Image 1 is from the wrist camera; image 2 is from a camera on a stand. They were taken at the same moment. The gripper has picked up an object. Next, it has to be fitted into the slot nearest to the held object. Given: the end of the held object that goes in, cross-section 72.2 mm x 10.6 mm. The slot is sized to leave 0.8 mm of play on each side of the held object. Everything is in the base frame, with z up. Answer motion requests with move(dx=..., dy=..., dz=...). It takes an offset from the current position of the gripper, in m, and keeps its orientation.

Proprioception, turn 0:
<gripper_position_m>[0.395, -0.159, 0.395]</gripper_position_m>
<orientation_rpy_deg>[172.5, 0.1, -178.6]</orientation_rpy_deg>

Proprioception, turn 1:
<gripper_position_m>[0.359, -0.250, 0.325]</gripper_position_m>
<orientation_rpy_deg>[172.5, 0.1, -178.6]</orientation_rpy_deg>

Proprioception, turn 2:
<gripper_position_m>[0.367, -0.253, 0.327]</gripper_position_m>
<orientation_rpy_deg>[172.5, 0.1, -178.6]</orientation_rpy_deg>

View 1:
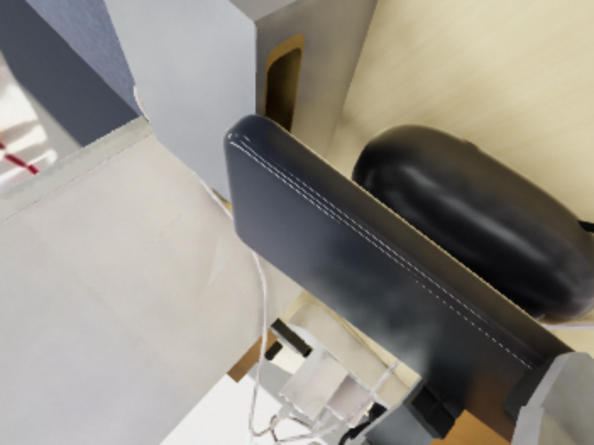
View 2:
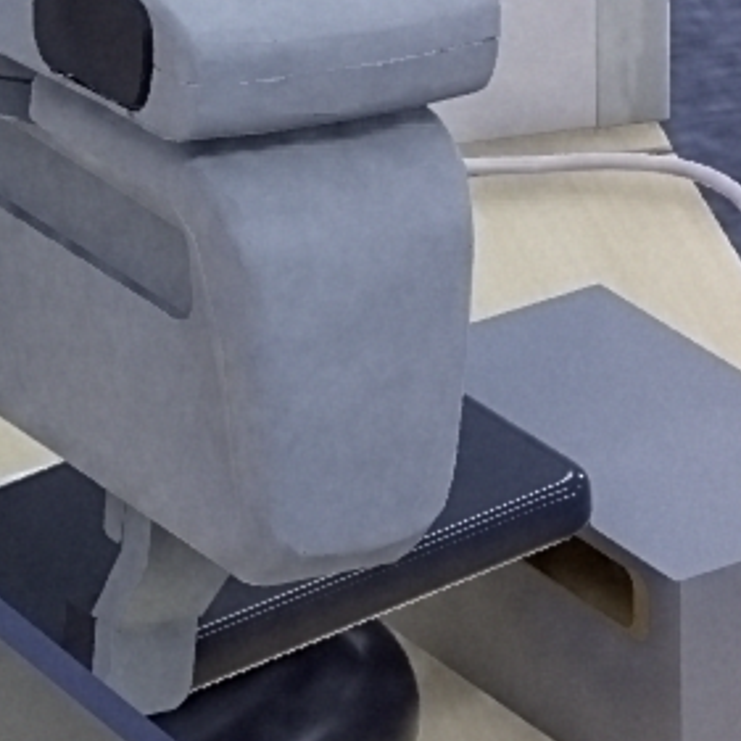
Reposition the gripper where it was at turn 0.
move(dx=0.028, dy=0.094, dz=0.068)

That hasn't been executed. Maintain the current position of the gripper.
move(dx=0.000, dy=0.000, dz=0.000)

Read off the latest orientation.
[172.5, 0.1, -178.6]
